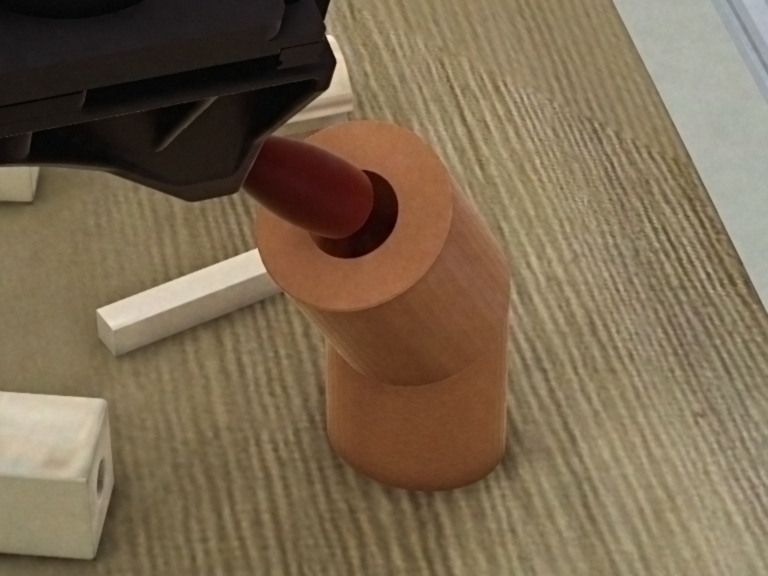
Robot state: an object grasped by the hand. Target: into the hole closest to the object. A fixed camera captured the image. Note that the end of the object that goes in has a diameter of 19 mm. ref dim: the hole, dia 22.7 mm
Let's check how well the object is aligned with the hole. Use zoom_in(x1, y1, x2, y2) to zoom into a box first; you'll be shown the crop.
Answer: zoom_in(210, 110, 410, 310)
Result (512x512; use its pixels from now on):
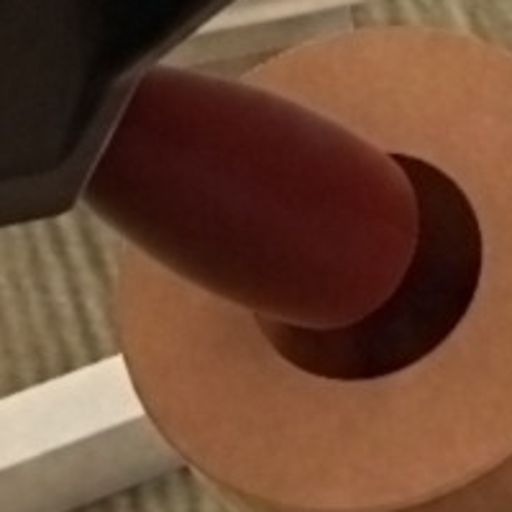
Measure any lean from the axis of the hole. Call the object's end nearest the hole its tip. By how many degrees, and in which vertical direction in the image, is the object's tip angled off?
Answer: 6° up
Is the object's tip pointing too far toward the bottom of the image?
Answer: No
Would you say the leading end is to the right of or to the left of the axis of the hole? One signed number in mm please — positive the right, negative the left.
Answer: 0
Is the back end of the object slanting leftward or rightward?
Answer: It slants leftward.
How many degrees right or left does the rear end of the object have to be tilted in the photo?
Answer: 14° right.
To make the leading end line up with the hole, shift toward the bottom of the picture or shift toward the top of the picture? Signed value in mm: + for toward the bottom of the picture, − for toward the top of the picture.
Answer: 0
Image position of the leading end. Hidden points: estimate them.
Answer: (338, 237)
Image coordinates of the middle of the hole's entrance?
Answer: (364, 265)
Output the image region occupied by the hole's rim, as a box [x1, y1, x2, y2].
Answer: [247, 152, 482, 380]
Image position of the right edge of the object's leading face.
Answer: (422, 219)
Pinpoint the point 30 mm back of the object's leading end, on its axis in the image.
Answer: (162, 151)
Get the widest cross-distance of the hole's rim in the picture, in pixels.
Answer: 246 px
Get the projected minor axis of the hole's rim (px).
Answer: 215 px
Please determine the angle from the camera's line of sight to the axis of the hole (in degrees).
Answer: 29°
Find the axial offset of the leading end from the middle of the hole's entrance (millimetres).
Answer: 7 mm
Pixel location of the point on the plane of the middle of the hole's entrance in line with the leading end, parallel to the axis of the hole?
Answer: (360, 265)
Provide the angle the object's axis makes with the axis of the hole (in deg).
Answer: 15°
